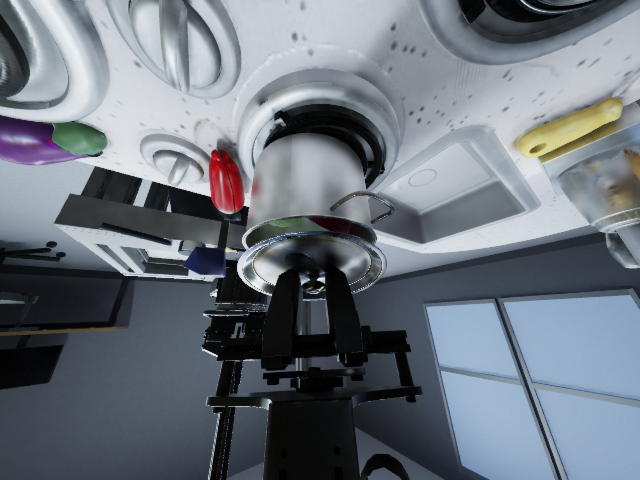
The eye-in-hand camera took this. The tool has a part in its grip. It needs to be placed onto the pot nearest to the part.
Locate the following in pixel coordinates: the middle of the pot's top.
(310, 247)
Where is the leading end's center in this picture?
(313, 268)
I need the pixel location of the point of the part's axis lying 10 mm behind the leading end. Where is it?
(313, 282)
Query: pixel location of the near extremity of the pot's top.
(309, 215)
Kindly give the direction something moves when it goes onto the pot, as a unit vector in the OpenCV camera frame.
[-0.03, -0.93, 0.37]
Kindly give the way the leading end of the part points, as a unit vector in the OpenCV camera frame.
[-0.04, -0.81, 0.59]
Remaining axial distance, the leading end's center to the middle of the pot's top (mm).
15.8 mm
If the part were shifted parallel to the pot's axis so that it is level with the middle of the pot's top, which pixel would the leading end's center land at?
(312, 247)
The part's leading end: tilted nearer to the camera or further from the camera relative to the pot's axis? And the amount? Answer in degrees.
14.4° further
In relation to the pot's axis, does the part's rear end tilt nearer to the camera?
yes
